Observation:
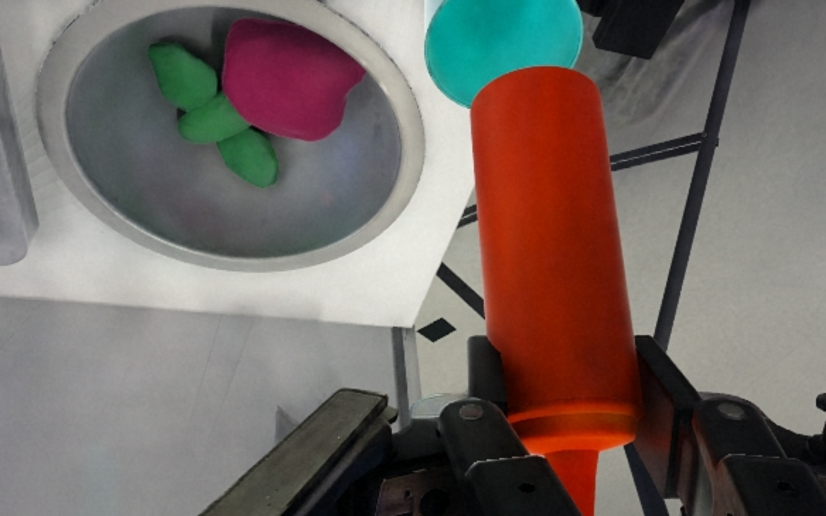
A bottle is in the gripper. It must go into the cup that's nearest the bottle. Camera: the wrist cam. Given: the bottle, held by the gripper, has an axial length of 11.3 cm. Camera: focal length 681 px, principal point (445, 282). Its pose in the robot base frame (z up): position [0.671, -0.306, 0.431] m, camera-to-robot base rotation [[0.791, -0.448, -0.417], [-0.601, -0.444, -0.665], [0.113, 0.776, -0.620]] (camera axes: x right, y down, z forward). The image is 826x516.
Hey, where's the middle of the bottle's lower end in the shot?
(534, 105)

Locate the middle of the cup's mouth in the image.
(504, 47)

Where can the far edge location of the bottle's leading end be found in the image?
(546, 139)

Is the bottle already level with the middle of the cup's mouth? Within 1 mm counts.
no

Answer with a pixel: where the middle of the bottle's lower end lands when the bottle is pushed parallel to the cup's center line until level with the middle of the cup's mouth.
(515, 45)

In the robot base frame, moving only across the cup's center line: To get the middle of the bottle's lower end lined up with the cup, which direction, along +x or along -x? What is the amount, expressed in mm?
2.9 mm -x

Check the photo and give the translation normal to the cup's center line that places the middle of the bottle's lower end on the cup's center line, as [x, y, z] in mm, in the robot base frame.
[-2.9, 1.8, 0.0]

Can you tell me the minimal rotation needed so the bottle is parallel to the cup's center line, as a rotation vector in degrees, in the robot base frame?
[-11, 14, 0]

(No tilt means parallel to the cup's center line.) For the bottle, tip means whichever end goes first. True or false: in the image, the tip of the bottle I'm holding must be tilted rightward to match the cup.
False

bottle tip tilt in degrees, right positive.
9.4

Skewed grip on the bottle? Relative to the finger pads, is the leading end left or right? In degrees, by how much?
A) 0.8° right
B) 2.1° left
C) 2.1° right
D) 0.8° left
B

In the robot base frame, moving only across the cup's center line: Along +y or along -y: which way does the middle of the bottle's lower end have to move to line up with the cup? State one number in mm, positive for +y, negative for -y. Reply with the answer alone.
1.8

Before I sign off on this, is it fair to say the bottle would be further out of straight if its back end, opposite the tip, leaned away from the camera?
Yes

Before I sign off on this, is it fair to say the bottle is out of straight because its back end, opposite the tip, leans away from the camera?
Yes

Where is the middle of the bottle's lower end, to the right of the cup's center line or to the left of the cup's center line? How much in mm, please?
3.3 mm right

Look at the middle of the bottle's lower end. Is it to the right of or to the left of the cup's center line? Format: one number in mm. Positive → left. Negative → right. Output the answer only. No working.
-3.3
